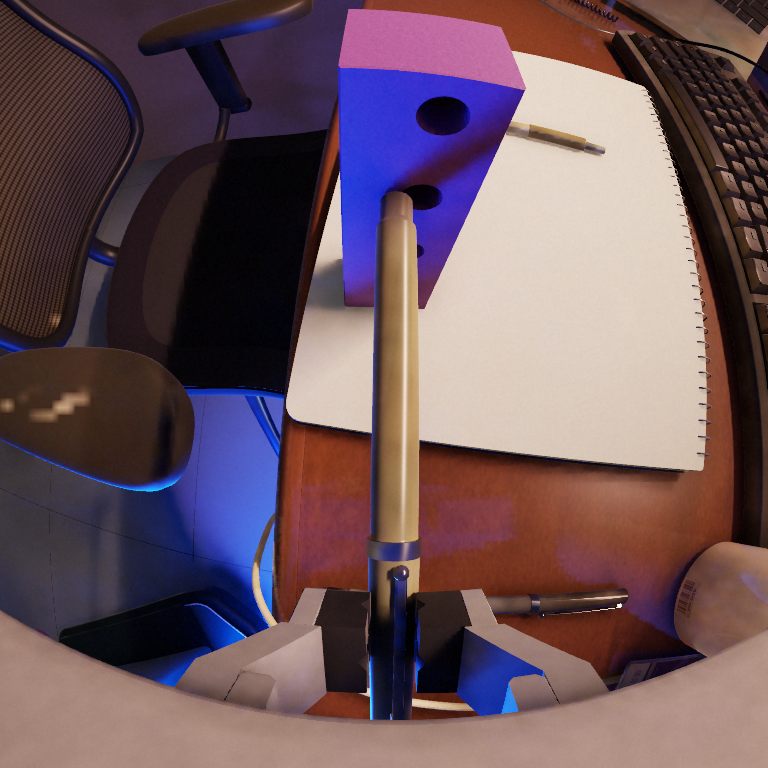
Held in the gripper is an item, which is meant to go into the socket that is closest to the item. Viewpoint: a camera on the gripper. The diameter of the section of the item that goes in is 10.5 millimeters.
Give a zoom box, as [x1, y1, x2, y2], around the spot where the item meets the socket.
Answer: [300, 130, 490, 320]
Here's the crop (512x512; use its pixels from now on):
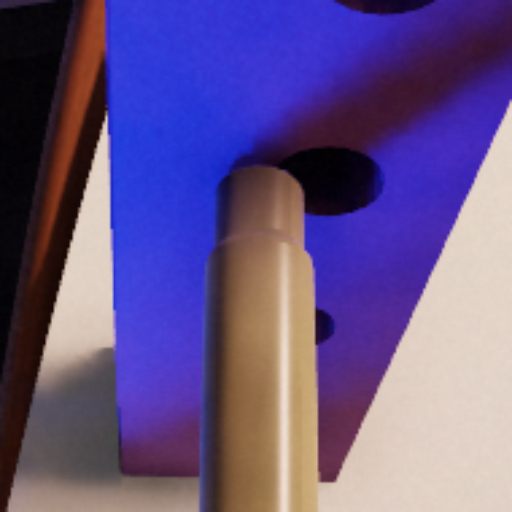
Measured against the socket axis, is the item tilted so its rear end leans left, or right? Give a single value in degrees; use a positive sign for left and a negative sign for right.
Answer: +0.2
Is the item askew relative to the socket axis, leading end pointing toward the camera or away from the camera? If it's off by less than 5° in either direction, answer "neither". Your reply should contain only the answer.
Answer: neither
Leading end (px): [258, 189]
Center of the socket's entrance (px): [327, 182]
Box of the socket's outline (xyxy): [269, 146, 385, 216]
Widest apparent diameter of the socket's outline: 116 px
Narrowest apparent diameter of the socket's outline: 69 px
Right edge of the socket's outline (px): [385, 182]
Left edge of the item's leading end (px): [214, 190]
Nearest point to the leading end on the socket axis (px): [327, 188]
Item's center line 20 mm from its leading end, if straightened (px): [259, 356]
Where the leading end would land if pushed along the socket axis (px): [258, 183]
